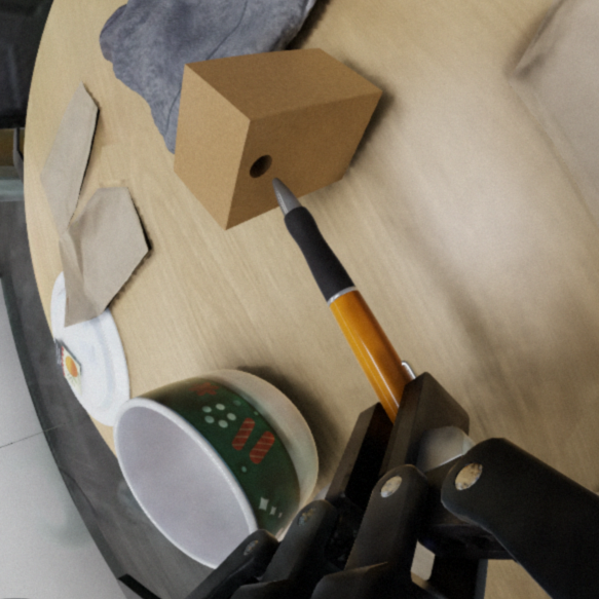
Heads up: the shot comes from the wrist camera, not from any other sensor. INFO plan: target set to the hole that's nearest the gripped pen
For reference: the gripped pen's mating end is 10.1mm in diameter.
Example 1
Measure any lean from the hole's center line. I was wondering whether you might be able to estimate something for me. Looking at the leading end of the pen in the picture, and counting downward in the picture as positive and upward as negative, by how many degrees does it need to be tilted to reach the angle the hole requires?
+13°

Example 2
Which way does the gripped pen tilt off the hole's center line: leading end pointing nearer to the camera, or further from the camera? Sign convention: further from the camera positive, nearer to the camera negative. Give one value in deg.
7

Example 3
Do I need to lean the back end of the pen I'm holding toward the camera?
No.

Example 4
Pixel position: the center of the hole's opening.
[260, 166]

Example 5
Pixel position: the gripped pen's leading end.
[274, 179]

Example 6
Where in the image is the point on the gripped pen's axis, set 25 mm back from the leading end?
[304, 230]

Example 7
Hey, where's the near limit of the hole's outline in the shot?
[255, 161]

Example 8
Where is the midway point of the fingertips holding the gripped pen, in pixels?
[415, 414]

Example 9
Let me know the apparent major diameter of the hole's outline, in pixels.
29 px

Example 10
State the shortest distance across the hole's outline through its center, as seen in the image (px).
15 px

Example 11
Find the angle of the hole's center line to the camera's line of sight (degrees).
58°

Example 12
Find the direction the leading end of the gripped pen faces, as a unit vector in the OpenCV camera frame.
[-0.45, -0.80, 0.40]

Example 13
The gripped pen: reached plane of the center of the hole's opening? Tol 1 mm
No

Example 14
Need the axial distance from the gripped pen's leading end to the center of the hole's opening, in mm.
8.4 mm

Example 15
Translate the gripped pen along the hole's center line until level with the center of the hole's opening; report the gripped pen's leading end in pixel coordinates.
[261, 166]
